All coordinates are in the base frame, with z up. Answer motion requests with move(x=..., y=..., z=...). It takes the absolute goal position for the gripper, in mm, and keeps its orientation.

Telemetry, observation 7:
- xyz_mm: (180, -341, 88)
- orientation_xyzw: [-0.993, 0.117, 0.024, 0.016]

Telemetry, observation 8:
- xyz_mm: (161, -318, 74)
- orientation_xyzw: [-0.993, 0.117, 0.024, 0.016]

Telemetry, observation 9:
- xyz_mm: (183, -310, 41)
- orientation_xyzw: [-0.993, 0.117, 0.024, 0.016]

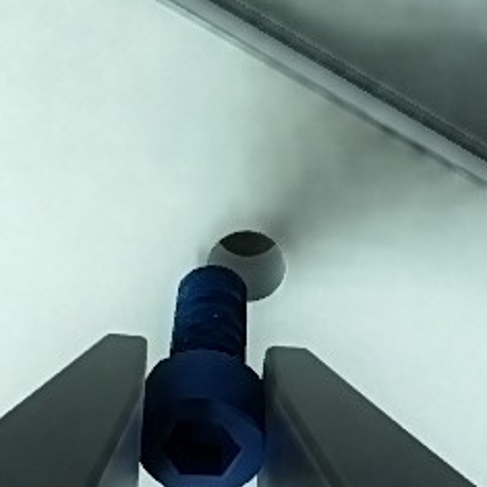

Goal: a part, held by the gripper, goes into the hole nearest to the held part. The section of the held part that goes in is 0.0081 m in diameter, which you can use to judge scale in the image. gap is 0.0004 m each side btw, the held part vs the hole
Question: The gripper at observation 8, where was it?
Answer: (161, -318, 74)
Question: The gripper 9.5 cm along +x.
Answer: move(x=278, y=-310, z=41)
